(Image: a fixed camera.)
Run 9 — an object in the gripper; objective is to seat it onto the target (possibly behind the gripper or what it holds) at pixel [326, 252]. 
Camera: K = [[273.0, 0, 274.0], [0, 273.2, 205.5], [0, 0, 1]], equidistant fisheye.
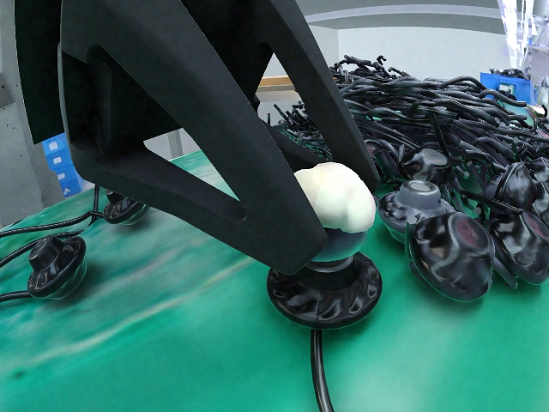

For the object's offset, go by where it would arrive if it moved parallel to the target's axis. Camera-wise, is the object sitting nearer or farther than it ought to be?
nearer

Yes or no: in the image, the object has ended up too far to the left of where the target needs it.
Yes
